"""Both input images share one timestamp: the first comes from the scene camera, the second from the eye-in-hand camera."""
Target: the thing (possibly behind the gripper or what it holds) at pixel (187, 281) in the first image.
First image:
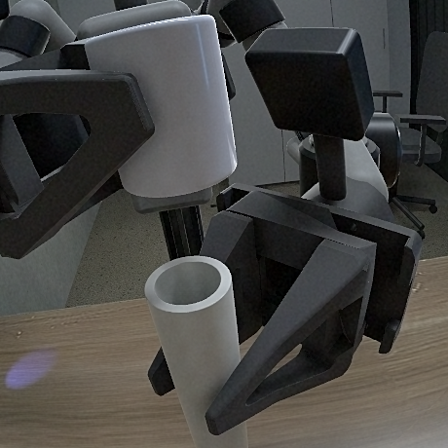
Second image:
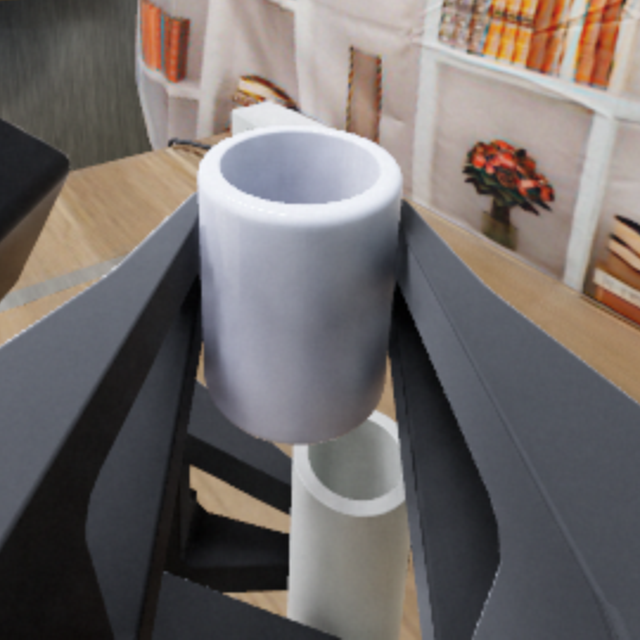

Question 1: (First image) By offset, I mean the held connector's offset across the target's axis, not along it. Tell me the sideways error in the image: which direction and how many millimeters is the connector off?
Right, 4.0 mm
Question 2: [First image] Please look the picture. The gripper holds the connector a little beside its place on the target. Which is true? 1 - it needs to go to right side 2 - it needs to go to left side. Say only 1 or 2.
2
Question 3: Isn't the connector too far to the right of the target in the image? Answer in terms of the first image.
Yes
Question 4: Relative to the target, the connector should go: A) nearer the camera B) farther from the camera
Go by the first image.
A
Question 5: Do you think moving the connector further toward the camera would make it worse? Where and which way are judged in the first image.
No
